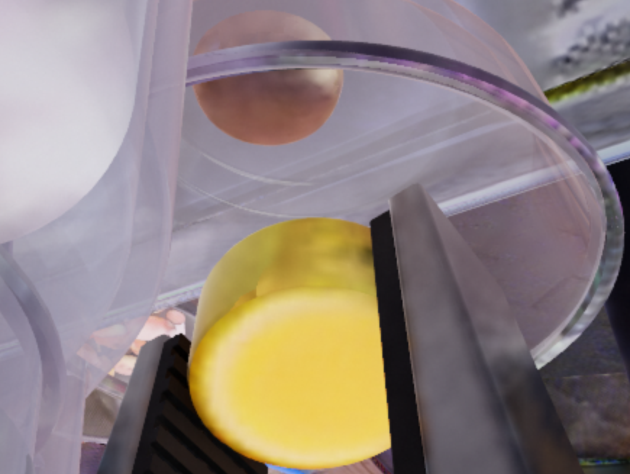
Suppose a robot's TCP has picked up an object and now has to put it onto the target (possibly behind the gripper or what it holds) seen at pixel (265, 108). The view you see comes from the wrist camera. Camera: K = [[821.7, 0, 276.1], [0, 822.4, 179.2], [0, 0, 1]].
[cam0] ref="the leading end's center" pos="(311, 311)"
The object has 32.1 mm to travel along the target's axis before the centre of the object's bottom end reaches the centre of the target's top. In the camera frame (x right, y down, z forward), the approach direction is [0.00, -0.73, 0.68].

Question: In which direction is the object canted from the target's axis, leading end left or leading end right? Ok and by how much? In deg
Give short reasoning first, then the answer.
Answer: Leading end at (311, 311)
10 mm back along its center line: (315, 363)
If it were straight, that would be at (314, 376)
The difference has a component of 0.9 px right
At about 7.83 px/mm, that's 0.9 / 7.83 = 0.1 mm
Its back end leans asin(0.1 / 10) = 1° that way, so its leading end points left
Answer: Left, 1 degree
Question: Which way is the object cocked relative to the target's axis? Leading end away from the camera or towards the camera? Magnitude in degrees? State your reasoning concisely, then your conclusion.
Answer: Leading end at (311, 311)
10 mm back along its center line: (315, 363)
If it were straight, that would be at (314, 376)
The difference has a component of 10.5 px towards the camera
At about 4.03 px/mm, that's 10.5 / 4.03 = 2.6 mm
Its back end leans asin(2.6 / 10) = 15° that way, so its leading end points away from the camera
Answer: Away, 15 degrees
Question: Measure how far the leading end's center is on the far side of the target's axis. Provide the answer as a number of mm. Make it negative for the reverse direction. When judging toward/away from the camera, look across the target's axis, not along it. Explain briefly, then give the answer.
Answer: Leading end at (311, 311), target at (265, 108)
Gap along the axis ≈ 32.1 mm
Pushed straight on, it lands at (305, 146)
Its miss has a component of 38.6 px away from the camera
Scale that way ≈ 4.56 px/mm
Offset = 38.6 / 4.56 = 8.5 mm
Answer: 8.5
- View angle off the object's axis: 41 degrees
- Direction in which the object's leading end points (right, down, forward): [-0.01, -0.53, 0.85]
